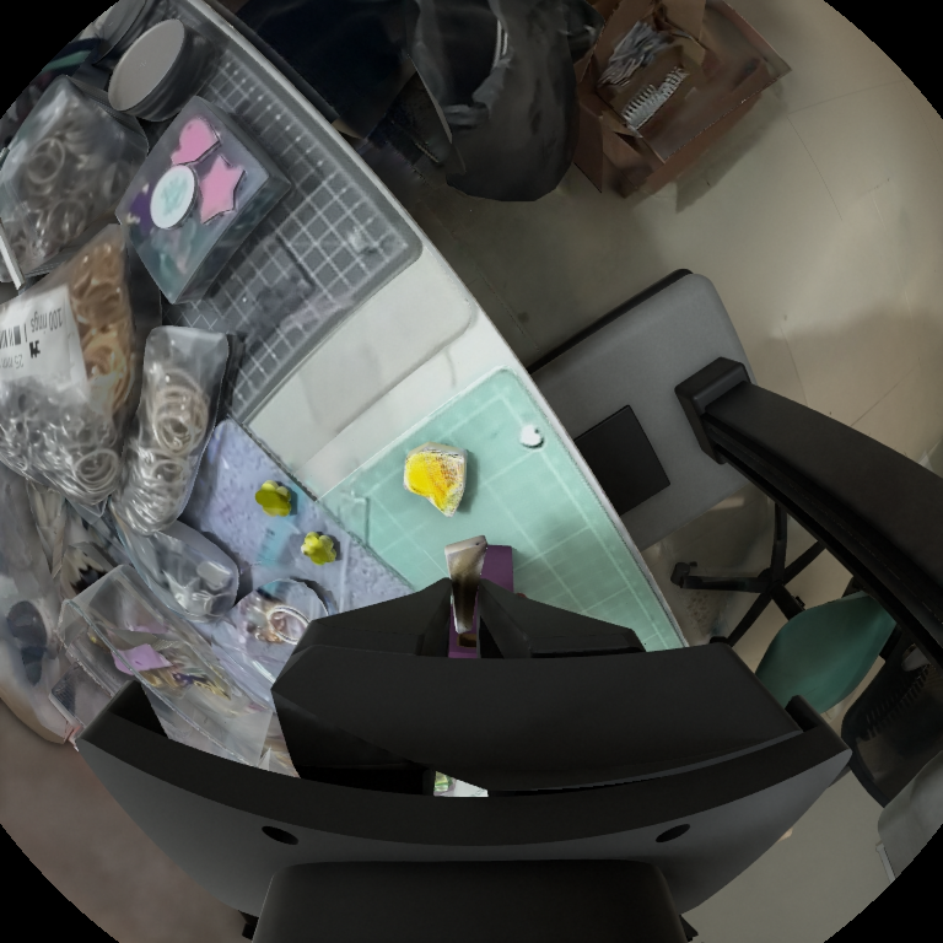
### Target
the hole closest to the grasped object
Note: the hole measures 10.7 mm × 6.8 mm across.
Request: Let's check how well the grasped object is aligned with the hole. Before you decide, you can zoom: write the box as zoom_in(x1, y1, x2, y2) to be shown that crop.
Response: zoom_in(410, 550, 540, 680)
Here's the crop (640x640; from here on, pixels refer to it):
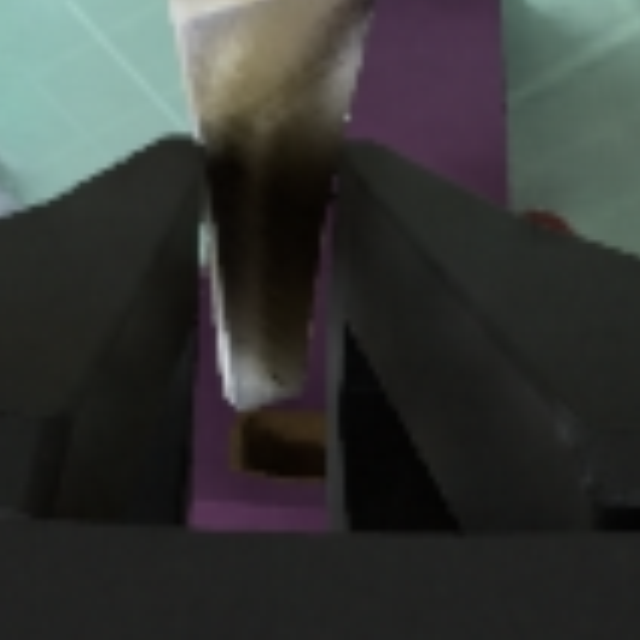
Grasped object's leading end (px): x=261, y=385
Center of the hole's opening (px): x=308, y=446
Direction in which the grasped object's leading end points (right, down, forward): [-0.04, 0.86, 0.50]
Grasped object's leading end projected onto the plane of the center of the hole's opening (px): x=259, y=427

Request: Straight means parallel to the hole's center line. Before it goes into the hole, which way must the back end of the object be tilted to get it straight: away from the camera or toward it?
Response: The back end must be tilted 7° away from the camera.

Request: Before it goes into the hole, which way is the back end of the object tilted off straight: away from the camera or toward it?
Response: The back end is tilted 7° toward the camera.

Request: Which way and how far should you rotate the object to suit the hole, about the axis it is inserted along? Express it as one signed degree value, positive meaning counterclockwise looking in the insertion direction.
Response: -18°

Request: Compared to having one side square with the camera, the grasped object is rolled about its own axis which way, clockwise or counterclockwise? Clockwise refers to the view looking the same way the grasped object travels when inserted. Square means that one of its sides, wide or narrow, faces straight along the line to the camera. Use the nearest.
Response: Counterclockwise

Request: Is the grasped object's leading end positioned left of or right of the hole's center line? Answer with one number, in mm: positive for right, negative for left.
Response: -4

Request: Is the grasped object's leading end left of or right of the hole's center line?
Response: Left

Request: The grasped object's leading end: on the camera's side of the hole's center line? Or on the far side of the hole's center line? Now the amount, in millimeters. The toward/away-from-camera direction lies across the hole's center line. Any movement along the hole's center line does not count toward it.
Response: 2 mm to the far side

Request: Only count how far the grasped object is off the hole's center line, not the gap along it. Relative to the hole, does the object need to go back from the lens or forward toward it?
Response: Forward toward the lens, 2 mm.

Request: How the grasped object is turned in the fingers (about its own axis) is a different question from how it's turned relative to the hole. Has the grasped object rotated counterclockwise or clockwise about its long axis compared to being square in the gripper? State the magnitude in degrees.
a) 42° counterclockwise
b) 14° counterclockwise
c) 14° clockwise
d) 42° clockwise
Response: b
